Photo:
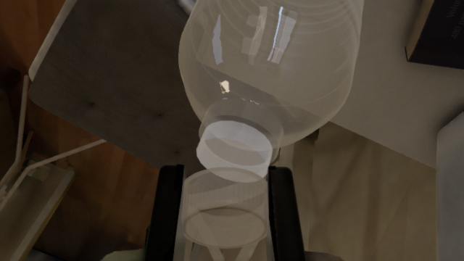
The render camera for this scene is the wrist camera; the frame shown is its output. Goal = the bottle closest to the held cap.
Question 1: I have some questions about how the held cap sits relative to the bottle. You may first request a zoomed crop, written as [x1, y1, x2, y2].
[160, 100, 310, 250]
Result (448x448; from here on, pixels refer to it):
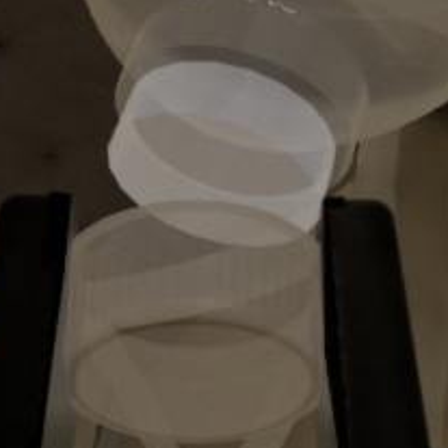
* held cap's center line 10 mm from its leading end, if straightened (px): (164, 371)
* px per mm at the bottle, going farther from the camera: 5.4
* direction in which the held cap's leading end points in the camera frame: [0.00, -0.74, 0.67]
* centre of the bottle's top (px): (212, 184)
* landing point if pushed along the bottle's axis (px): (212, 230)
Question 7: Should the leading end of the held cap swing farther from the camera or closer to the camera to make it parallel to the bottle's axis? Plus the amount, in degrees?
7° closer
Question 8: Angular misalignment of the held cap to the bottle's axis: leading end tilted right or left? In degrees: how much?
15° left
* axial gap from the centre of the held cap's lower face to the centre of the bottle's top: 6.2 mm
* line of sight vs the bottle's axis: 58°
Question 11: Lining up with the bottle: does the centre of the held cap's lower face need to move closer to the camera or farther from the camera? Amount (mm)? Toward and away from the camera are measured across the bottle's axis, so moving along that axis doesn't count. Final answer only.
8.4 mm closer
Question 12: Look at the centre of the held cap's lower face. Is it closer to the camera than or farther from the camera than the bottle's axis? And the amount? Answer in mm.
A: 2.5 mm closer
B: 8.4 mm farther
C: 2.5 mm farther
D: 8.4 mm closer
B
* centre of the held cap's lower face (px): (194, 281)
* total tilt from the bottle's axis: 17°
